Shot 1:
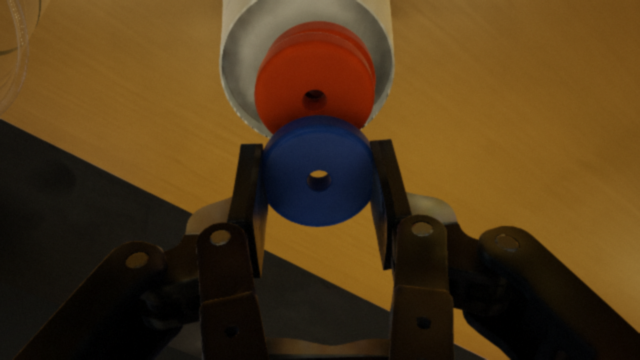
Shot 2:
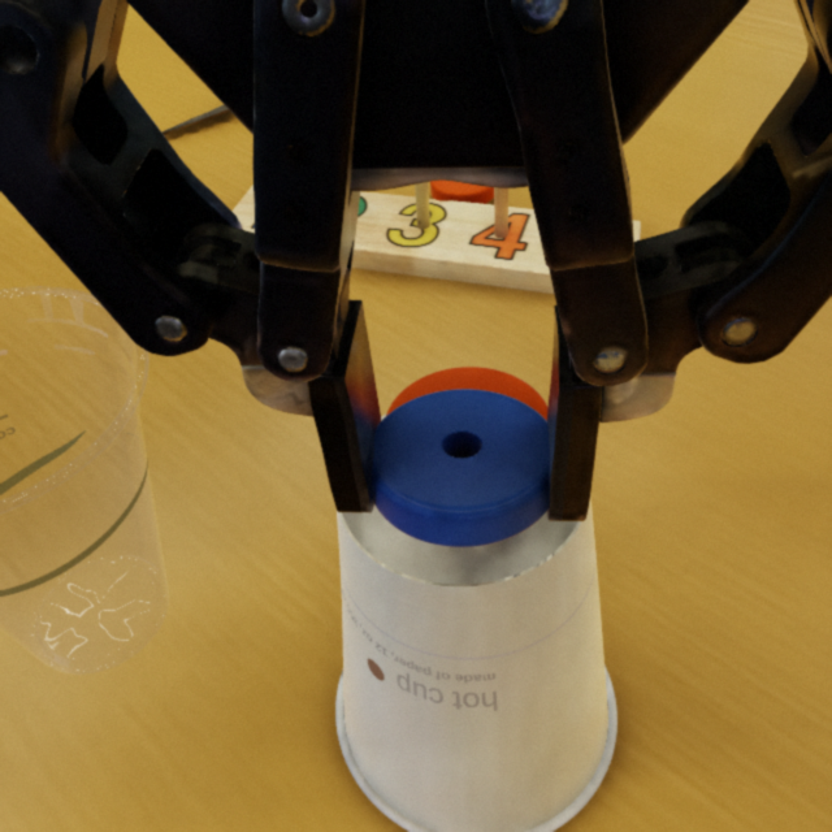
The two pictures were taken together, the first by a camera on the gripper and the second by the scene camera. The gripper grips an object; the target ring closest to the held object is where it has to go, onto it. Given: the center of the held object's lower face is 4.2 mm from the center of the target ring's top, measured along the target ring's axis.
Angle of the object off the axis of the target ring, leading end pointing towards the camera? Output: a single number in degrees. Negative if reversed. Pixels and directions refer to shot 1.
-6
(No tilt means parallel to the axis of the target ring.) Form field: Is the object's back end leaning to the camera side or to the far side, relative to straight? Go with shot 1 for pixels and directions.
The back end leans 6° to the camera side.
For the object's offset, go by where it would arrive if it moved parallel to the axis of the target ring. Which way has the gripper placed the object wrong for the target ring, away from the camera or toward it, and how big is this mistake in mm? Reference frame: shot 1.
Away from the camera, 21 mm.
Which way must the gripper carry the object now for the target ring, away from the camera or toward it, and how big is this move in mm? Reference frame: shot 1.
Toward the camera, 21 mm.
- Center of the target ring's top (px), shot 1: [314, 101]
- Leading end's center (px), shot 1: [318, 165]
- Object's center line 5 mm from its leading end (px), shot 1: [318, 173]
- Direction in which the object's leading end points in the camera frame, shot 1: [-0.03, -0.53, 0.85]
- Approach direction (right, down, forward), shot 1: [-0.03, -0.61, 0.79]
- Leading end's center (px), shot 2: [463, 481]
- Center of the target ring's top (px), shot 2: [467, 419]
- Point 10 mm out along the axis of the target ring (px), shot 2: [465, 386]
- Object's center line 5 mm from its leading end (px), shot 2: [462, 463]
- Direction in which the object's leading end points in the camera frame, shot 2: [0.06, 0.78, 0.63]
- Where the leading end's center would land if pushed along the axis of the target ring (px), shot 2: [464, 495]
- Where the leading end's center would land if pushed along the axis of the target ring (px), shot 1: [317, 158]
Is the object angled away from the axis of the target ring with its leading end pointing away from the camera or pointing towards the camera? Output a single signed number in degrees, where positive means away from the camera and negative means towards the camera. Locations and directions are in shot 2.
-6
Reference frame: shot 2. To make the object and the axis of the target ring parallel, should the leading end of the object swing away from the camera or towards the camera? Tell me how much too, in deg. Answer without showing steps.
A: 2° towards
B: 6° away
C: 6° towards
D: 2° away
B
